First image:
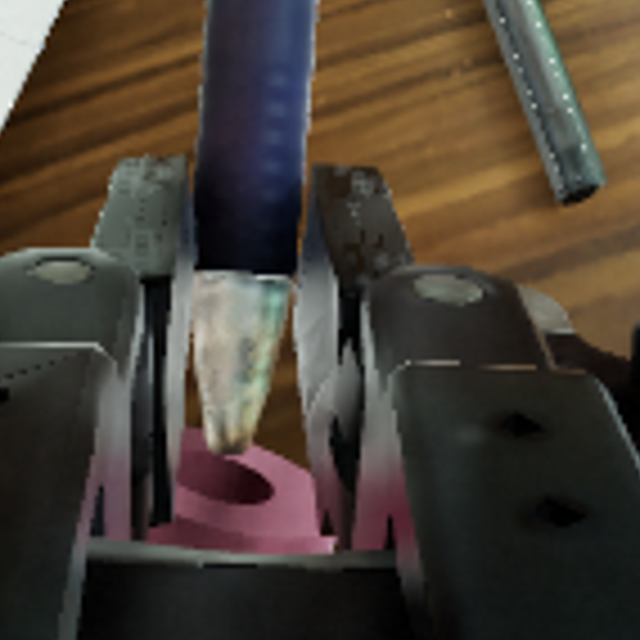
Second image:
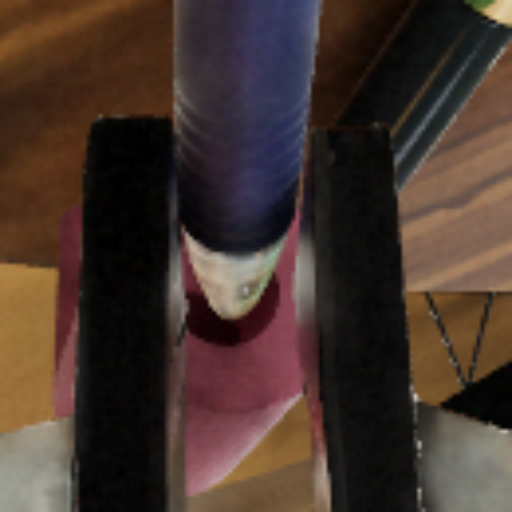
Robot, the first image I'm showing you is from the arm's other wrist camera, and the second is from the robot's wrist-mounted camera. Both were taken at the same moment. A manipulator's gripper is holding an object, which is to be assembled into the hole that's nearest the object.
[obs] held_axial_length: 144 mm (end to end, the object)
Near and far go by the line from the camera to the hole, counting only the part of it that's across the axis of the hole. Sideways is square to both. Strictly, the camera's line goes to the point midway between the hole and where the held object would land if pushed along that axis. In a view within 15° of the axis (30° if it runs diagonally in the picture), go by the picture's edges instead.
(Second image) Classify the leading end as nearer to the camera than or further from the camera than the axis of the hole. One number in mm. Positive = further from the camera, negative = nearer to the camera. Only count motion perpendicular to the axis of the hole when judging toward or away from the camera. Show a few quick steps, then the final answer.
The second image: leading end at [232, 304], hole at [223, 288]
The first image: leading end at [228, 453], hole at [217, 476]
Let g be the gap along the axis, d the offset away from the second image's camera, and s the offset to the right in the second image
s ≈ 1.6 mm
In the second image it looks -0.9 mm out along the axis: 0.45 g + 0.89 d - 0.01 s = -0.9
In the first image it looks 2.5 mm out along the axis: 0.94 g + 0.32 d - 0.14 s = 2.5
Solving: g = 3.9 mm, d = -3.0 mm
Final answer: -3.0
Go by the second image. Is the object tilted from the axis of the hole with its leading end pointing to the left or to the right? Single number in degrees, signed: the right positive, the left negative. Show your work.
Leading end at [232, 304]
30 mm back along its center line: [240, 130]
If it were straight, that would be at [318, 168]
The difference has a component of 86.8 px to the left
At about 12.05 px/mm, that's 86.8 / 12.05 = 7.2 mm
Its back end leans asin(7.2 / 30) = 14° that way, so its leading end points to the right
Final answer: +14
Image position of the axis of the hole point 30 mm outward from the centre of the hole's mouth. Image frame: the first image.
[304, 203]
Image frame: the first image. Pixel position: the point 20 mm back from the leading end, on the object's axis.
[243, 257]
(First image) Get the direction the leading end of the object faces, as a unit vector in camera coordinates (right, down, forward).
[-0.07, 1.00, 0.02]
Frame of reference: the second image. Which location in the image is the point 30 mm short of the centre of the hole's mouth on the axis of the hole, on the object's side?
[303, 155]
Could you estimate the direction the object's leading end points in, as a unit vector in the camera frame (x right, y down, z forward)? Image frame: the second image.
[-0.08, 0.71, 0.70]
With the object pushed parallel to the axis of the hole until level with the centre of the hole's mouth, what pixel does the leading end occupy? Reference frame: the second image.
[223, 317]
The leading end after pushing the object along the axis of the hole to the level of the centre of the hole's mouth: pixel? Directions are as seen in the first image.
[216, 488]
